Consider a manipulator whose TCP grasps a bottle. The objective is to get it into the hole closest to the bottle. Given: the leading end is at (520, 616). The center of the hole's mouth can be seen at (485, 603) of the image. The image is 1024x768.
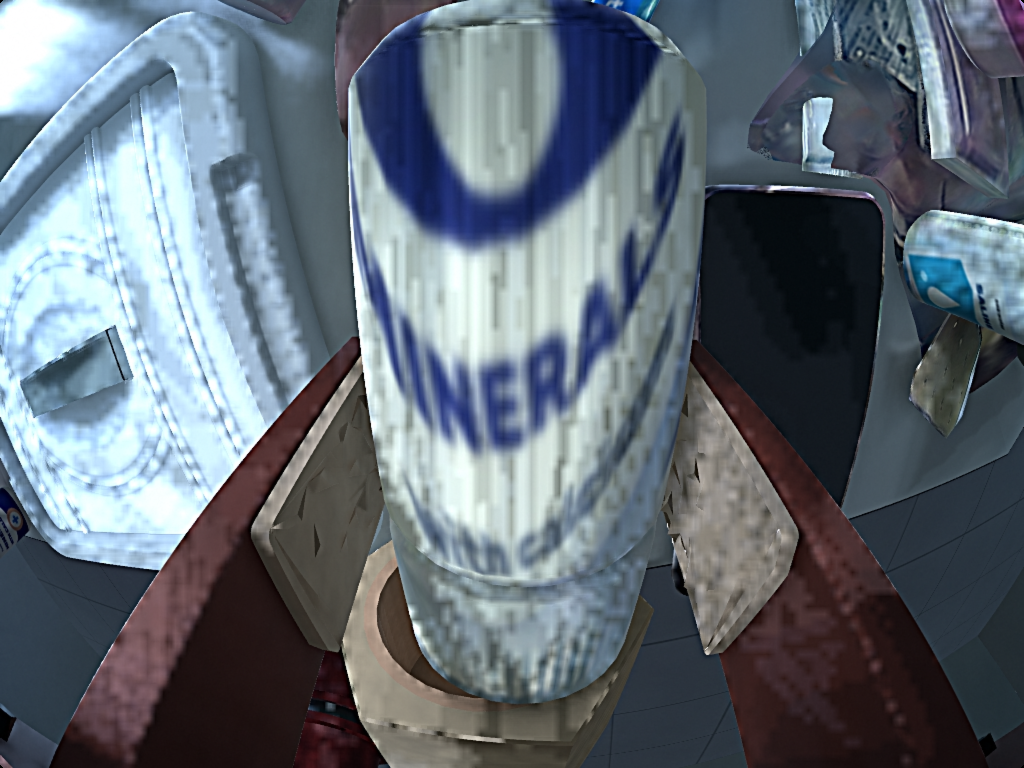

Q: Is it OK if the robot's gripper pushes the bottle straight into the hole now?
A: No. Shift the bottle 0.72 cm left and 0.36 cm away from the camera. Then push it straight in.

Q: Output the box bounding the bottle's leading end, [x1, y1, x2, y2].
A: [416, 546, 623, 706]

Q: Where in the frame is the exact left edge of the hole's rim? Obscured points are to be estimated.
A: (378, 598)

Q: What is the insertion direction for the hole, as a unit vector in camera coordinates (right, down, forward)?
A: [-0.01, 0.93, 0.38]

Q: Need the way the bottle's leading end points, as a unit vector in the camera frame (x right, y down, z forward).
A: [0.00, 0.92, 0.39]

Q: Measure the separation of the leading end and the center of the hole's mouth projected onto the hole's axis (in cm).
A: 0.04 cm

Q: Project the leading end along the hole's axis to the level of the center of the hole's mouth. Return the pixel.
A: (520, 617)
